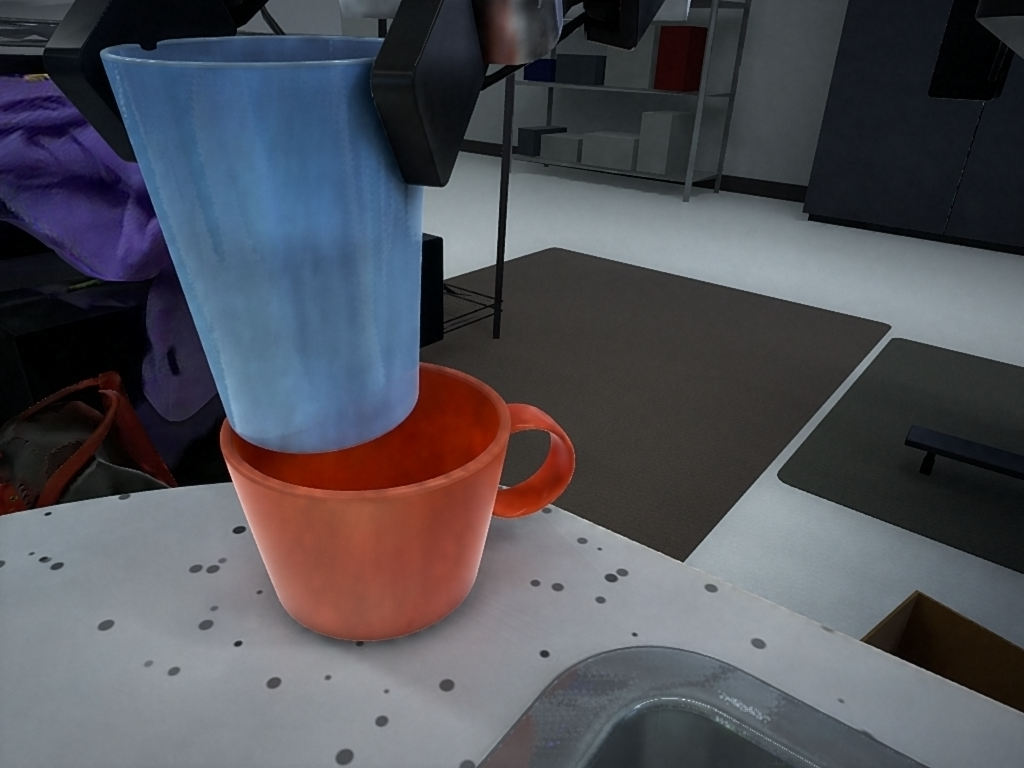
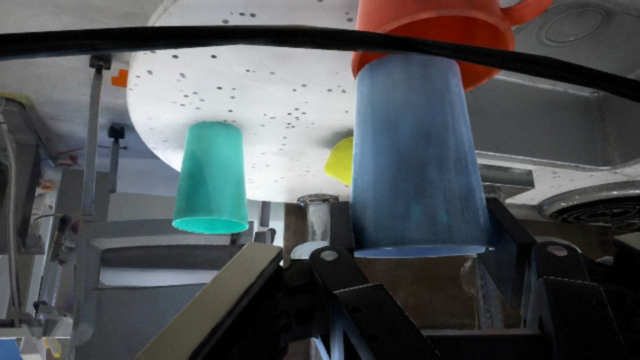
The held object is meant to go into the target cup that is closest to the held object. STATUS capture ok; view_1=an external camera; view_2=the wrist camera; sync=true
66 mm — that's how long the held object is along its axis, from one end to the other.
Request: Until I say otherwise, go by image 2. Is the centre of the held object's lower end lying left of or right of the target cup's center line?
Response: Left
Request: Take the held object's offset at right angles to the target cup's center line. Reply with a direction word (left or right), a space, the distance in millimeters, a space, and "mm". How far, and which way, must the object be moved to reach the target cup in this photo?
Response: right 9.0 mm
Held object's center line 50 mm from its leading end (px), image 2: (415, 207)
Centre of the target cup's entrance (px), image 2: (430, 64)
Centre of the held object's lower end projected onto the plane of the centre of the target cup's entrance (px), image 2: (406, 68)
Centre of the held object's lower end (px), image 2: (406, 75)
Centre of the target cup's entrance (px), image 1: (370, 415)
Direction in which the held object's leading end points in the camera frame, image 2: [-0.02, -0.97, 0.23]
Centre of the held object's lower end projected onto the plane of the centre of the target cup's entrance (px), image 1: (327, 413)
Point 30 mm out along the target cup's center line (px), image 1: (362, 275)
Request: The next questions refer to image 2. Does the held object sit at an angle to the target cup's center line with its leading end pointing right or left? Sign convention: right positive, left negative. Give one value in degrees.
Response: 1
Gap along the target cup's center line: 2.9 mm
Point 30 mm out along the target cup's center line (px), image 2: (439, 138)
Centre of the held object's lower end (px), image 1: (326, 401)
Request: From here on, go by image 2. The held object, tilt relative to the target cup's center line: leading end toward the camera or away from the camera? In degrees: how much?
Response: Toward, 5°
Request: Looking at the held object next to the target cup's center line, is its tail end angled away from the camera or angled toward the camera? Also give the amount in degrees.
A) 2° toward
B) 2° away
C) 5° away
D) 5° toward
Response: C
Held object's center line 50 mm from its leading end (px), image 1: (288, 150)
